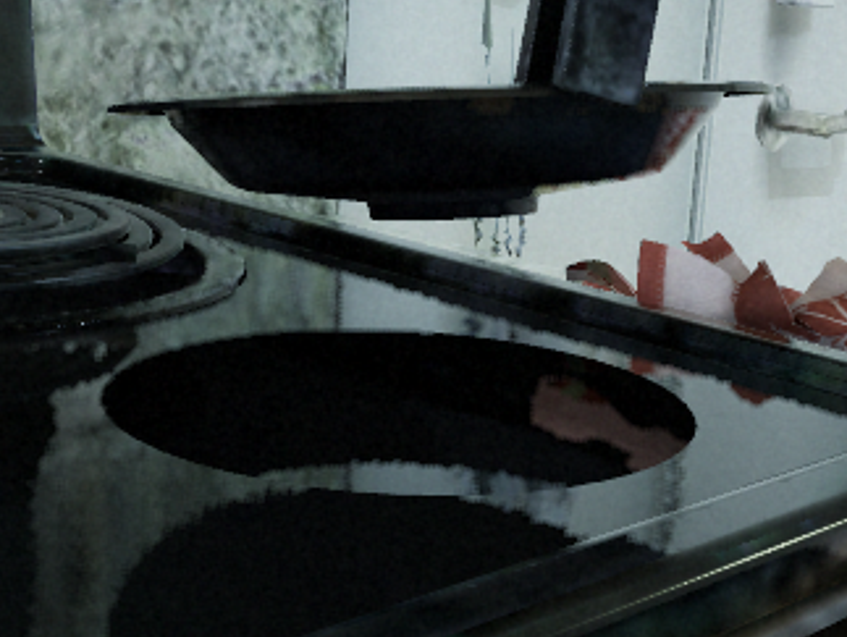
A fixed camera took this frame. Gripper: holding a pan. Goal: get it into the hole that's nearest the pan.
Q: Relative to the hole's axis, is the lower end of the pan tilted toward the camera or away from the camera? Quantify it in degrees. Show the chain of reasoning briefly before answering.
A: If it were straight, the pan would be seen about 81° from end-on
It's seen about 87° from end-on
Its top leans 87 - 81 = 6° away from the camera, so its lower end points toward the camera
Answer: 6 deg toward
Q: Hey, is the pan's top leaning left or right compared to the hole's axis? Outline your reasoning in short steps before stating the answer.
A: Lower end at [454, 215]
30 mm back along its center line: [448, 111]
If it were straight, that would be at [460, 111]
The difference has a component of 11.3 px left
At about 3.5 px/mm, that's 11.3 / 3.5 = 3.2 mm
Its top leans asin(3.2 / 30) = 6° that way, so its lower end points right
Answer: Left
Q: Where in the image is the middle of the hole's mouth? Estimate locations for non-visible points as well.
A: [406, 401]
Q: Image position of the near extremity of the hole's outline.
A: [398, 494]
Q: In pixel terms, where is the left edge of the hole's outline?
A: [104, 385]
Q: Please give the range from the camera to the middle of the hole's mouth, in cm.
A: 49.8 cm
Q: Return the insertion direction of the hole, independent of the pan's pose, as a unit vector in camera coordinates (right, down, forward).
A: [-0.09, 0.96, 0.27]
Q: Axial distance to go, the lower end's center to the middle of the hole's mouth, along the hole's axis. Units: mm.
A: 54.6 mm
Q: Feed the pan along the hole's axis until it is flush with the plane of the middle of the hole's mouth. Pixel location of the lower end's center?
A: [445, 395]
